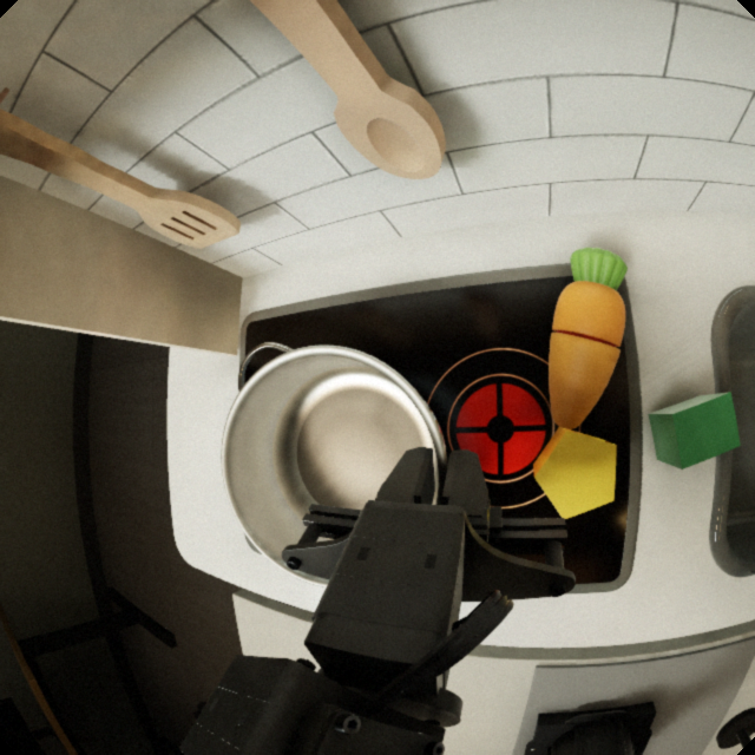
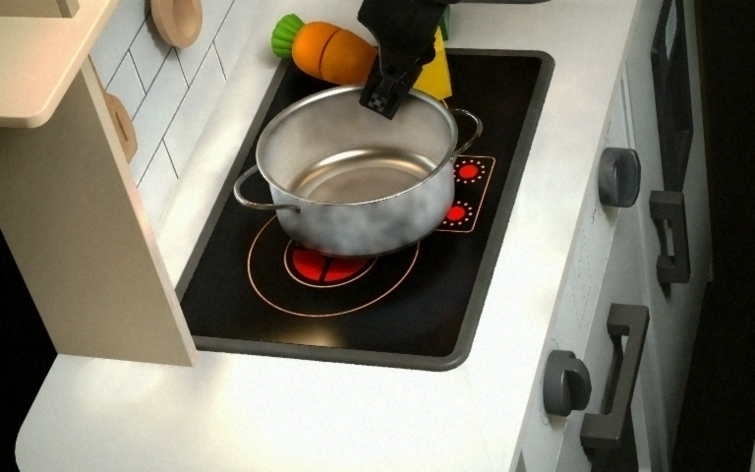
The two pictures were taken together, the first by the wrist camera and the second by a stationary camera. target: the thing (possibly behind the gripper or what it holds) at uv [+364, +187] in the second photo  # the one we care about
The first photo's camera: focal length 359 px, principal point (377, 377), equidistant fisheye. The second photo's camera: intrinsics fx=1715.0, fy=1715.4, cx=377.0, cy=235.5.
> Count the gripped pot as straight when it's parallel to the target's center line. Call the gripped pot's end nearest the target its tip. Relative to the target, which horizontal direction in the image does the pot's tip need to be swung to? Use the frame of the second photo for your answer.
Right

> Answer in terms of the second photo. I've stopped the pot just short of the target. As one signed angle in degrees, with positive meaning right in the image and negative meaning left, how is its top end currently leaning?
5°

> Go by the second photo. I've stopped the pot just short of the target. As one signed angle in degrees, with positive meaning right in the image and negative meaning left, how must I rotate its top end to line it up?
-5°

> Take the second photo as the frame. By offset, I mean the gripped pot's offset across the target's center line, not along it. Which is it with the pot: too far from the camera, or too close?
Too close to the camera, 30 mm.

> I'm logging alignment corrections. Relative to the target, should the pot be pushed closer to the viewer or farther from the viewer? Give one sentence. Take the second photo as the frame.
It should be pushed farther from the viewer.

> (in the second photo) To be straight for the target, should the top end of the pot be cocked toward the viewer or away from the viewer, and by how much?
Toward the viewer, 5°

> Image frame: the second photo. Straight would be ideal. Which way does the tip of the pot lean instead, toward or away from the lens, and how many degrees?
Toward the lens, 5°
